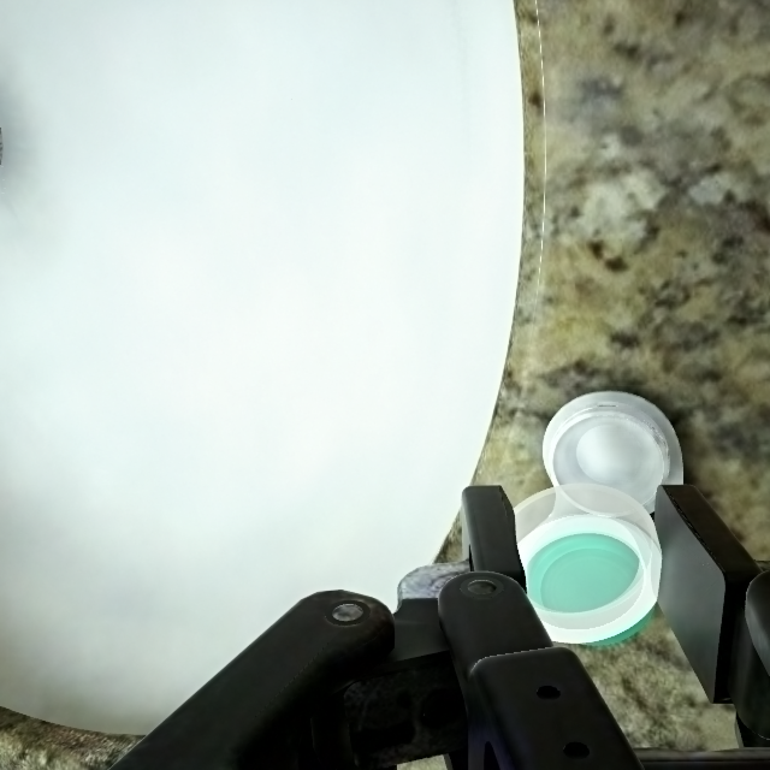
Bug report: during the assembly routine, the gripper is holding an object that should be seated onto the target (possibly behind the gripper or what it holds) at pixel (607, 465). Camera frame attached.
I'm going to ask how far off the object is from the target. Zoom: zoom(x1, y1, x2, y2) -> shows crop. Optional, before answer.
zoom(360, 260, 770, 670)
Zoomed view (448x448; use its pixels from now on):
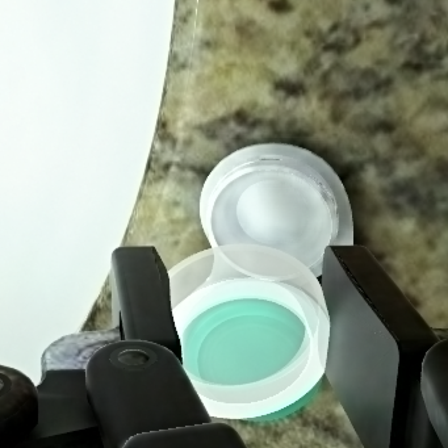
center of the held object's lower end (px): [233, 319]
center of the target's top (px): [270, 224]
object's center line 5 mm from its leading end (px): [238, 337]
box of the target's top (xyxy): [205, 165, 336, 281]
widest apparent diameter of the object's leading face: 185 px
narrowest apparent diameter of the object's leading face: 145 px
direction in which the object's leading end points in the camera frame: [0.01, -0.46, 0.89]
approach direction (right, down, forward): [0.29, -0.34, 0.89]
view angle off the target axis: 25.3°
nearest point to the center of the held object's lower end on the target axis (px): [251, 327]
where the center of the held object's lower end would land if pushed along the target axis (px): [255, 218]
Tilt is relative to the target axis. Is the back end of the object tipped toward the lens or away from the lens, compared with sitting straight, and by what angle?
Away from the lens, 4.9°
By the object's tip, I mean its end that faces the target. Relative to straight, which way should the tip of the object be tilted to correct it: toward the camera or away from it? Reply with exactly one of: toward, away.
away
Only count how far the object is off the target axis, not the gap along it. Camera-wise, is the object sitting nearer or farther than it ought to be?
nearer
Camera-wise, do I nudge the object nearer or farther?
farther
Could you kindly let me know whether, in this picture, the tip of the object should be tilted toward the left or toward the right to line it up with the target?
The tip should be tilted toward the right.
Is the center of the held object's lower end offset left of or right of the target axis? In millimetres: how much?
3.2 mm left
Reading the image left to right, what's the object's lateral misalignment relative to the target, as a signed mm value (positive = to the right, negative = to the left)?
-3.2 mm
